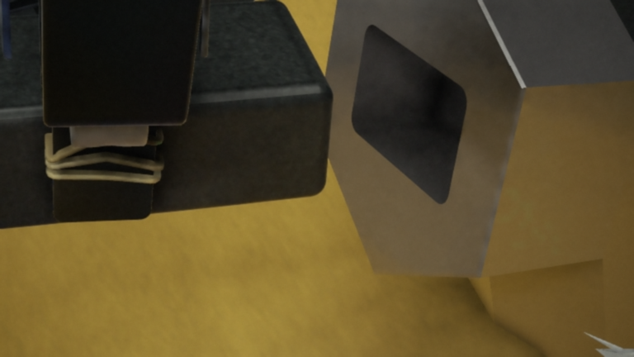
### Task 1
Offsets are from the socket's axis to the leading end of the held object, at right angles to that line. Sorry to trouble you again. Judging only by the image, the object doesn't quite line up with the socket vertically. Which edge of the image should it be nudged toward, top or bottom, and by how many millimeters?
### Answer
Bottom, 6.2 mm

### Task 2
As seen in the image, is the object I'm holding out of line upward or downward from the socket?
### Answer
upward

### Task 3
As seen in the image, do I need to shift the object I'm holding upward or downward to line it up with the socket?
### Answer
downward

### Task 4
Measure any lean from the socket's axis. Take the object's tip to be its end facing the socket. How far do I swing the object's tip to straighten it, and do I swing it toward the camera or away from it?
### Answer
13.4°, away from the camera

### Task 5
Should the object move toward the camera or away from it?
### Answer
away

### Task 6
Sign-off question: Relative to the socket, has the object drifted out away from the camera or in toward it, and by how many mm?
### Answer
In toward the camera, 1.9 mm

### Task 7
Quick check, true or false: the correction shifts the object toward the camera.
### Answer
False
